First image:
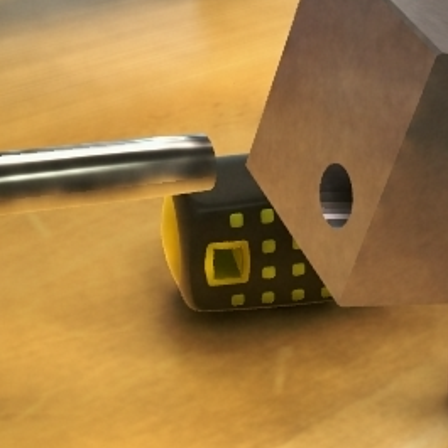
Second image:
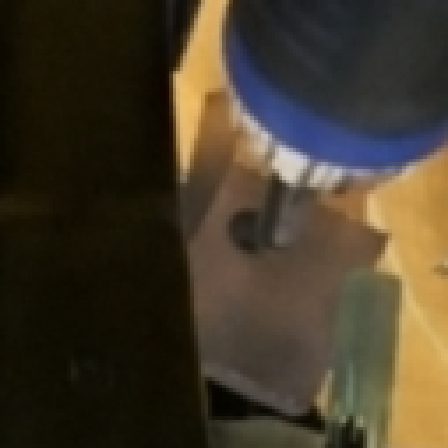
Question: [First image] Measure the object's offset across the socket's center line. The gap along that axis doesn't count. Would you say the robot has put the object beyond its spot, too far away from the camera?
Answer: Yes
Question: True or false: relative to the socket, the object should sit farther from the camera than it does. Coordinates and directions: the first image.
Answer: False
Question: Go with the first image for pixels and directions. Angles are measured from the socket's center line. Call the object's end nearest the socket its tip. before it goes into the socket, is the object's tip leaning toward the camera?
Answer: yes
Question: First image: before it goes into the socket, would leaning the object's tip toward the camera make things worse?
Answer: yes
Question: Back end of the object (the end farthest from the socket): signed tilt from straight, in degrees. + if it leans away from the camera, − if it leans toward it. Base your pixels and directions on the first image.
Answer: 4°
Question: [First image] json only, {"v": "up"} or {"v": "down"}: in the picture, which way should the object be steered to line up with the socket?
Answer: {"v": "down"}
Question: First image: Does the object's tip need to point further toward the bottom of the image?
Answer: Yes
